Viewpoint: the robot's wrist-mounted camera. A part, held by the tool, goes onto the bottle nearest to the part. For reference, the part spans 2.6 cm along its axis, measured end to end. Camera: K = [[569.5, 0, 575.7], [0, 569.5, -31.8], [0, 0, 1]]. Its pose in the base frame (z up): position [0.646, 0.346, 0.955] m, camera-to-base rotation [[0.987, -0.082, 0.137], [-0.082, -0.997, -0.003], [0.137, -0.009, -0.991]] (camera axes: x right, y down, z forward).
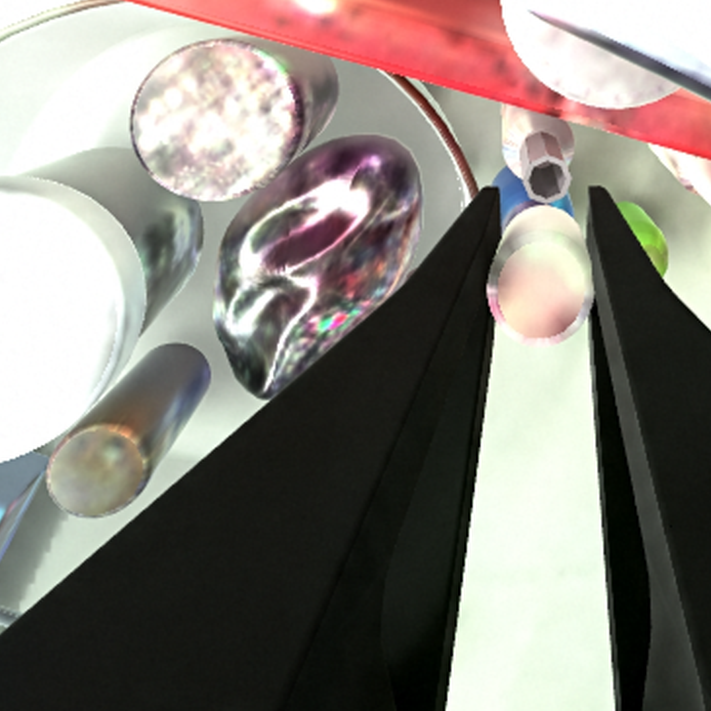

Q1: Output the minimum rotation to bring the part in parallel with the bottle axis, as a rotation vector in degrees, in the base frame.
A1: [14, 4, 0]

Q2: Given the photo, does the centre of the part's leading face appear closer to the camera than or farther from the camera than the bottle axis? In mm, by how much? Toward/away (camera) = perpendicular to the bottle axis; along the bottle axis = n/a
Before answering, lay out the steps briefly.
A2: Leading end at (542, 249), bottle at (547, 179)
Gap along the axis ≈ 35.3 mm
Pushed straight on, it lands at (532, 184)
Its miss has a component of 0.8 px farther from the camera
Scale that way ≈ 3.84 px/mm
Offset = 0.8 / 3.84 = 0.2 mm
Answer: farther, 0.2 mm

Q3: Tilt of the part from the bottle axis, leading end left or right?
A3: right

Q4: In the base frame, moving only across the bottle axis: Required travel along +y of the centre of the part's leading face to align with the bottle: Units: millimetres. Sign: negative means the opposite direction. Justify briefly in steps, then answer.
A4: Move right ≈ 4.0 mm, along [0.99, 0.12, 0.00]
Move farther from the camera ≈ -0.2 mm, along [0.12, -0.99, 0.00]
y: 4.0 × 0.12 + -0.2 × -0.99 = 0.7 mm
Answer: 0.7

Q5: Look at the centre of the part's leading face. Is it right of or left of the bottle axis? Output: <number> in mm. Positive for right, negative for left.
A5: -4.0

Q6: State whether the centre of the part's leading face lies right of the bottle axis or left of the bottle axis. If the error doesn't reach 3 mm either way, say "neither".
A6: left

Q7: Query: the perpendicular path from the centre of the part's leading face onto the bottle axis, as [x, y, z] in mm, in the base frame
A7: [4.0, 0.7, 0.0]

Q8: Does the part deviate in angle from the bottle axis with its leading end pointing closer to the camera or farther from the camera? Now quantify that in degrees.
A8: farther, 15°

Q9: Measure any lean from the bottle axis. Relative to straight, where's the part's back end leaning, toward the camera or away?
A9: It's leaning toward the camera.

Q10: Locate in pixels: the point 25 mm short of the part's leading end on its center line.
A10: (541, 287)

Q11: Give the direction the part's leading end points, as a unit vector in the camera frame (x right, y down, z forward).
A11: [-0.05, 0.25, 0.97]

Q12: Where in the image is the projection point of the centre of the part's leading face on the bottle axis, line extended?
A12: (562, 243)

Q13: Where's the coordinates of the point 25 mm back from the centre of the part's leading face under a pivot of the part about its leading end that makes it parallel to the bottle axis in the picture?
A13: (555, 328)
